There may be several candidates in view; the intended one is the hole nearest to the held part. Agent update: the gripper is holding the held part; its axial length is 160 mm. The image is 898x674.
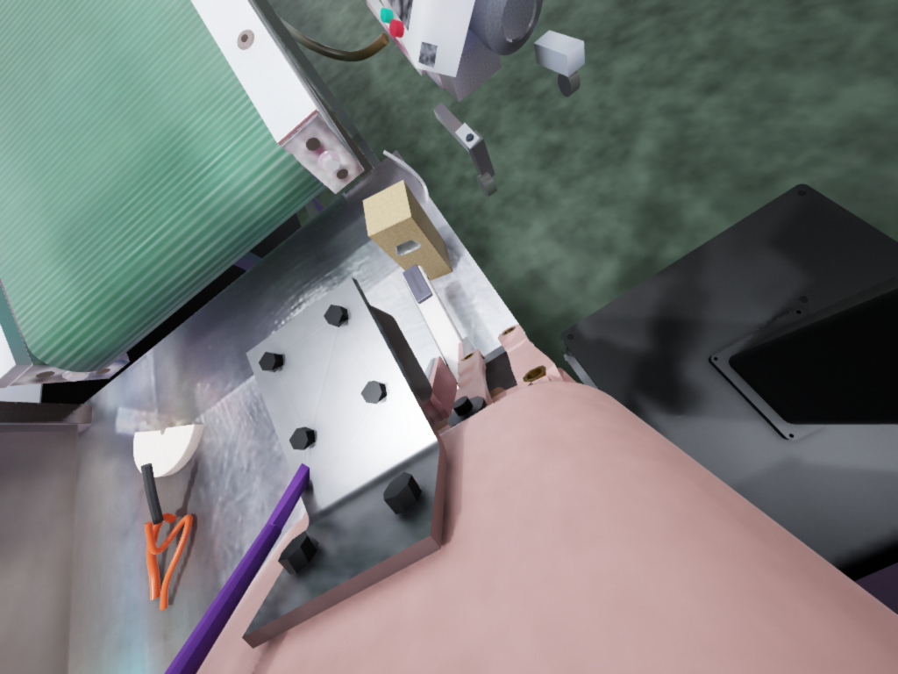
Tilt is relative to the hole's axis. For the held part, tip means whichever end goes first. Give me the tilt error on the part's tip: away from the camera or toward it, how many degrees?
Away from the camera, 3.9°

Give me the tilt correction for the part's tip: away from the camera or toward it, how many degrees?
Toward the camera, 3.9°
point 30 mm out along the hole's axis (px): [413, 281]

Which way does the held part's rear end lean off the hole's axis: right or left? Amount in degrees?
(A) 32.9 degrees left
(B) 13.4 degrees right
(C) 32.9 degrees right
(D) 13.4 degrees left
B

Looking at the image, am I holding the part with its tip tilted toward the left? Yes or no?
Yes
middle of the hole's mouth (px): [406, 247]
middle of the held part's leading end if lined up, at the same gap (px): [411, 273]
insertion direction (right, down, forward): [-0.21, -0.92, 0.34]
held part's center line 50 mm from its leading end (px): [440, 326]
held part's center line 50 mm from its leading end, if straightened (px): [423, 334]
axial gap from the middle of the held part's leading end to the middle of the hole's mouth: 22.9 mm

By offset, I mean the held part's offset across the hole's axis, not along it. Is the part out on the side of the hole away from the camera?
No
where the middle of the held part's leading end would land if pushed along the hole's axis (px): [405, 245]
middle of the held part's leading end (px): [411, 270]
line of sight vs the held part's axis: 53.8 degrees
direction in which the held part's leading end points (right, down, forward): [-0.43, -0.82, 0.38]
